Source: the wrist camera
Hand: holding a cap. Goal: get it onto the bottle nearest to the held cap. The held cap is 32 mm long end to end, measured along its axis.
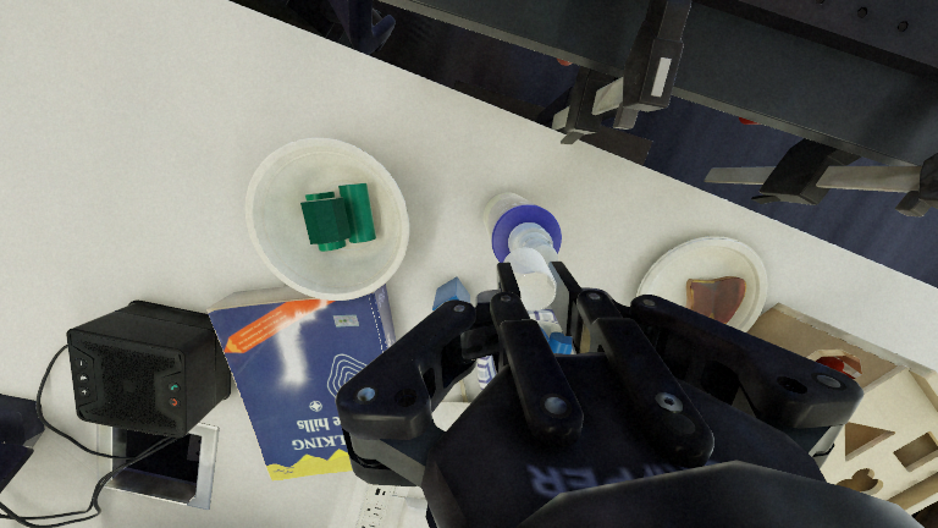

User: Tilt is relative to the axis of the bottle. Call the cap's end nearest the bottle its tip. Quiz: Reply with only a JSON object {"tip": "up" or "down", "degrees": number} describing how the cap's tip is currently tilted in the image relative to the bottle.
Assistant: {"tip": "up", "degrees": 3.8}

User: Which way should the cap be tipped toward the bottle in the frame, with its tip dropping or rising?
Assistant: dropping

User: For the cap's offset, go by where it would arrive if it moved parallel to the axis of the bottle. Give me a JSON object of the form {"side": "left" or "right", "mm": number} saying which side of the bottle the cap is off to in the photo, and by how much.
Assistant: {"side": "left", "mm": 11.2}

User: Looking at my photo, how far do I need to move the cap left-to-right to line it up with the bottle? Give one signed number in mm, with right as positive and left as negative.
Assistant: +11.2 mm

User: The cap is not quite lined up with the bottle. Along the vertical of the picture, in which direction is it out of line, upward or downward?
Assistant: Downward

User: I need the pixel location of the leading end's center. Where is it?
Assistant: (523, 268)

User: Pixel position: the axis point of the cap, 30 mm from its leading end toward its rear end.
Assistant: (534, 290)

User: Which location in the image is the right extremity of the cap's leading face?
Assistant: (545, 267)

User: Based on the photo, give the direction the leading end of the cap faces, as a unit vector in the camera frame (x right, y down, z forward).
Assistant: [-0.02, -0.35, 0.94]

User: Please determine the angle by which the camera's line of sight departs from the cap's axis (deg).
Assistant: 23.4 deg

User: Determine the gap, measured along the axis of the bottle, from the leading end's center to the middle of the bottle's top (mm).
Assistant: 2.0 mm

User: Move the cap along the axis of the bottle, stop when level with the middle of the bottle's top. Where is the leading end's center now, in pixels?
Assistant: (523, 267)
